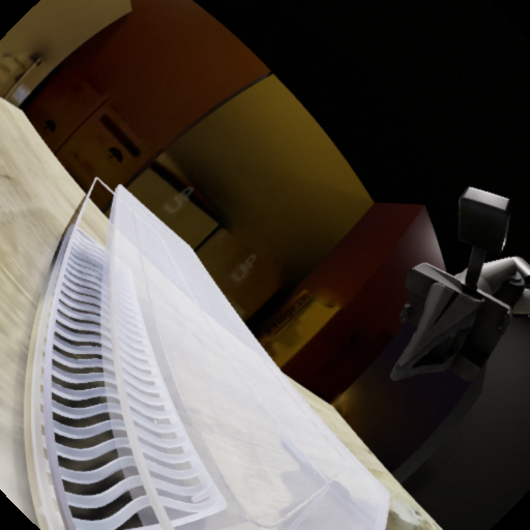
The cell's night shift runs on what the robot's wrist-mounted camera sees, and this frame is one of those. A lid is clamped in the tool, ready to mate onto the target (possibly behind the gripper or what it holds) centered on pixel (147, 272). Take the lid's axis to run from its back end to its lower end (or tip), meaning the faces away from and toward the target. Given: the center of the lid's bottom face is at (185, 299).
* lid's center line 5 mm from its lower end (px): (191, 293)
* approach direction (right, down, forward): [-0.70, 0.71, -0.08]
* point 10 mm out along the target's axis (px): (158, 260)
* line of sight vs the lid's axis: 74 degrees
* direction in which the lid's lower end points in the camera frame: [-0.70, 0.71, -0.05]
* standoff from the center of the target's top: 6.7 mm
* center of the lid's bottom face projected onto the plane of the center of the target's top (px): (178, 307)
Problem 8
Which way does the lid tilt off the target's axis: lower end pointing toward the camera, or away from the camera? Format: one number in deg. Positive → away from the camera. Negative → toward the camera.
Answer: 1
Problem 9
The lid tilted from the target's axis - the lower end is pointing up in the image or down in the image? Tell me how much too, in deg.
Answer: down, 1 degree
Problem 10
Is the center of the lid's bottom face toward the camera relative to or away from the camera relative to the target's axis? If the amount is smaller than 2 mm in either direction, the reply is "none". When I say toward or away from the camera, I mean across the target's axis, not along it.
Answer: toward
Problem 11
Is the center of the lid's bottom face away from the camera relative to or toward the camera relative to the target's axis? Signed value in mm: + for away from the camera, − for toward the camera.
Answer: -7.1
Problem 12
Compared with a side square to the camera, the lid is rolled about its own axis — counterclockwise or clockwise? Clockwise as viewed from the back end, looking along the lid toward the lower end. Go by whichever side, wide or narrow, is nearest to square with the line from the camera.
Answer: counterclockwise
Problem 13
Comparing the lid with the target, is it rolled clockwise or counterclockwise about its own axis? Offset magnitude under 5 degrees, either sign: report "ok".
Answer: ok
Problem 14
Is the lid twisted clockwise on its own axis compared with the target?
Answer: yes
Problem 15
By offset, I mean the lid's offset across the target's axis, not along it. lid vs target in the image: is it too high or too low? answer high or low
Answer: low
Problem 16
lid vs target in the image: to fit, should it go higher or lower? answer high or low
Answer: high
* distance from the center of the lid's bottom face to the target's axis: 28.2 mm
